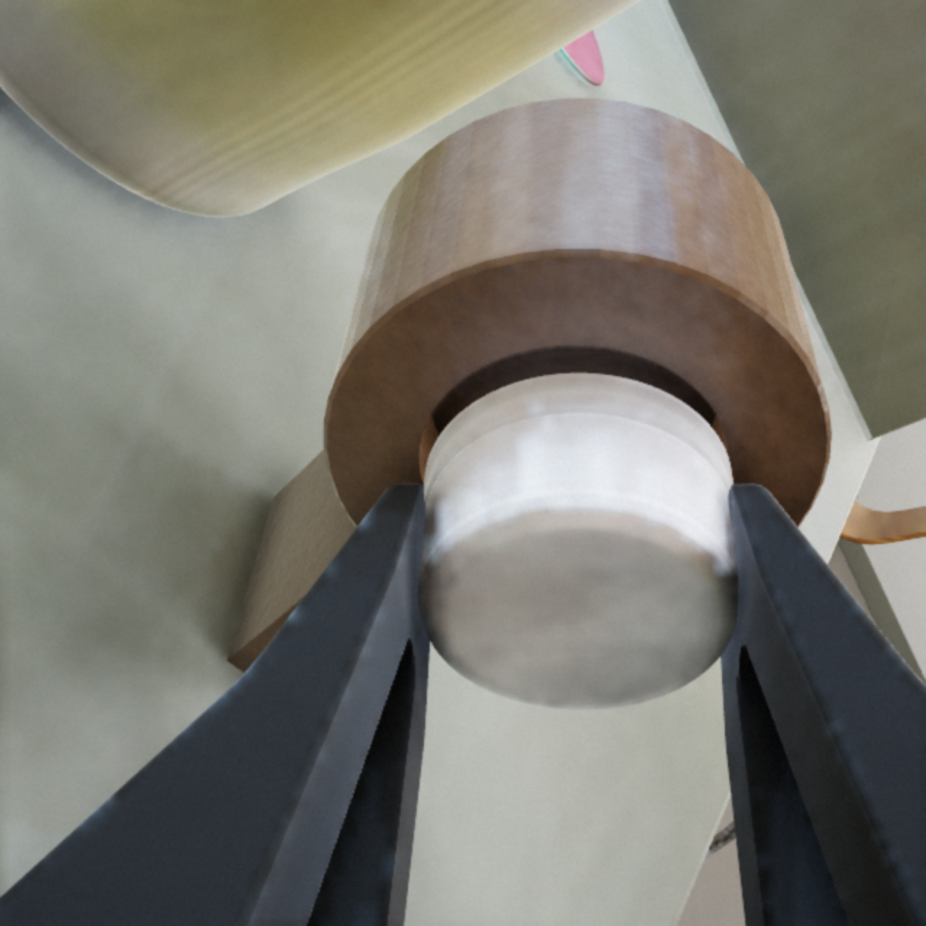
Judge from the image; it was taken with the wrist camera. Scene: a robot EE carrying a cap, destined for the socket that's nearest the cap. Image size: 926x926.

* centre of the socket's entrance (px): (571,468)
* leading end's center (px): (576,489)
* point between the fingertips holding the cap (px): (573,528)
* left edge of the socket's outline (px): (419,468)
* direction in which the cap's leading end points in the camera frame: [0.07, -0.68, 0.73]
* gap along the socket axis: 2.9 mm
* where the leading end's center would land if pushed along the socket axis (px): (576,470)
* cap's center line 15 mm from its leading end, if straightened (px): (576,602)
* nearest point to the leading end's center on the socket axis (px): (571,488)

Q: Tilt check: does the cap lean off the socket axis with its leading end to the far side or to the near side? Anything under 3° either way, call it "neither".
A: neither

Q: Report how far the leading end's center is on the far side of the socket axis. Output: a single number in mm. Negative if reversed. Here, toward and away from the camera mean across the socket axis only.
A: 0.3
